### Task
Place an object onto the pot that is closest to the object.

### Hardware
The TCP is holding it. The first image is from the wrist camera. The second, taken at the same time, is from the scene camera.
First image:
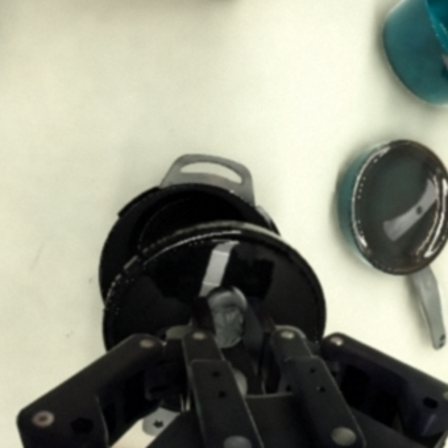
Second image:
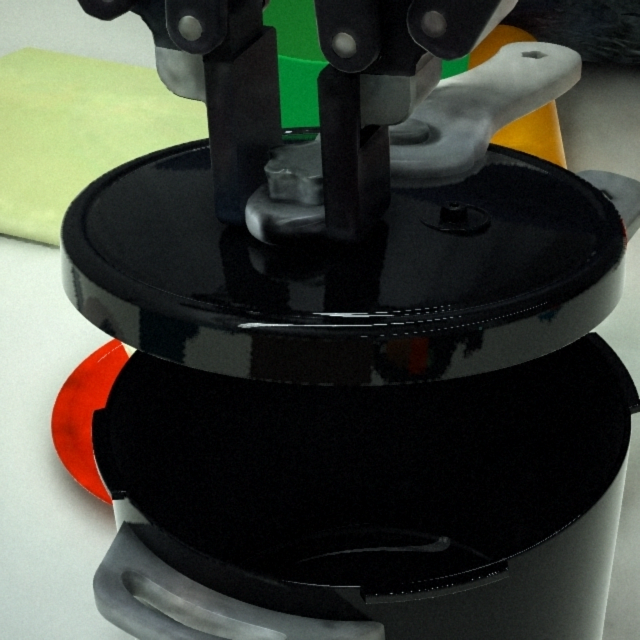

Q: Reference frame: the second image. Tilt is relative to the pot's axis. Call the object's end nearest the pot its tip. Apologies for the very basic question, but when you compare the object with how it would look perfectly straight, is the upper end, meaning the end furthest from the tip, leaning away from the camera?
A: Yes
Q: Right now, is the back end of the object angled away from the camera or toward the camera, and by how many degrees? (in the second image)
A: Away from the camera, 10 degrees
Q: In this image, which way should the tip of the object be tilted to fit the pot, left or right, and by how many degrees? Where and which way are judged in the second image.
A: Right, 2 degrees
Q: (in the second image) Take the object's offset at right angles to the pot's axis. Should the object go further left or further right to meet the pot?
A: right
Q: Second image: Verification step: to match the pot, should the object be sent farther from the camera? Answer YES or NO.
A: NO
